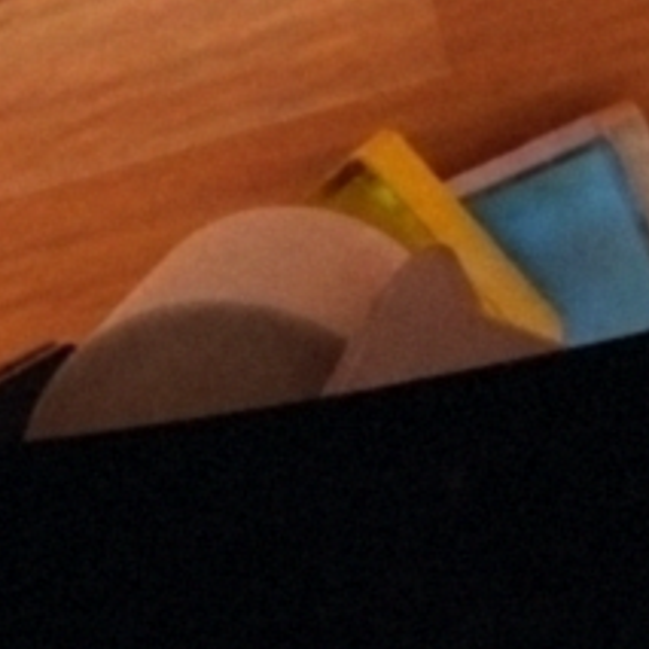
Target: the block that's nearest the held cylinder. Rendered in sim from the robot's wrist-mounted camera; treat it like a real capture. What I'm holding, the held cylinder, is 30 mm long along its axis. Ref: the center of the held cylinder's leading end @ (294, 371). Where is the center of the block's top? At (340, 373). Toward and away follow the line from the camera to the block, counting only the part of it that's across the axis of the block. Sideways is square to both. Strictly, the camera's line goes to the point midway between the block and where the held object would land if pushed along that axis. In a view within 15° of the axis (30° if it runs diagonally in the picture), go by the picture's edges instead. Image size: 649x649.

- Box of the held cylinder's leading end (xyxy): [128, 204, 468, 530]
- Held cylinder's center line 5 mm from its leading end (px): (285, 391)
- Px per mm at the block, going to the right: 10.8
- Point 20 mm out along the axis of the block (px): (306, 435)
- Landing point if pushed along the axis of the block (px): (318, 336)
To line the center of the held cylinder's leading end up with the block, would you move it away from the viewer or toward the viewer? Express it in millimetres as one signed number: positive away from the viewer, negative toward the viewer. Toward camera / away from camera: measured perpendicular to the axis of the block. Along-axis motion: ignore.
+1.9
